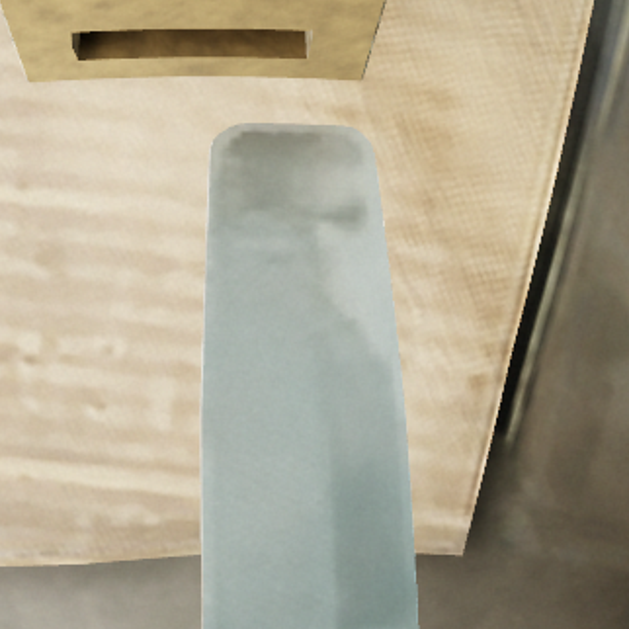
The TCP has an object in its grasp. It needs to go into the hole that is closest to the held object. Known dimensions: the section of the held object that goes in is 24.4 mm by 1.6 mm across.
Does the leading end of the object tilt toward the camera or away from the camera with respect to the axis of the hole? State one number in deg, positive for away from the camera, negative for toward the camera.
11

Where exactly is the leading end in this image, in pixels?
(293, 125)

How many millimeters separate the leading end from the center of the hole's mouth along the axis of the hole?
2.8 mm

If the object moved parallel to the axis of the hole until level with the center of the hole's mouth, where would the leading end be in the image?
(292, 109)

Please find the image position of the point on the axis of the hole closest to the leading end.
(191, 61)

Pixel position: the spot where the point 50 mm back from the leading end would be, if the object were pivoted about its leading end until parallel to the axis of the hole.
(298, 470)

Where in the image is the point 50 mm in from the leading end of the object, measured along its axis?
(309, 452)

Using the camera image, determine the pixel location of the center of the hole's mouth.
(191, 43)

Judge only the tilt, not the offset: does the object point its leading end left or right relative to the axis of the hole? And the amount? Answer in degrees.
left, 1 deg

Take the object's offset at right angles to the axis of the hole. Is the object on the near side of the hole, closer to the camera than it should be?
No

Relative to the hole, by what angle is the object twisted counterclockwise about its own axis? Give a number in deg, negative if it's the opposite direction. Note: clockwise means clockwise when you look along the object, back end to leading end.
-1

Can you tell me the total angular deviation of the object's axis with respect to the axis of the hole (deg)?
11 deg
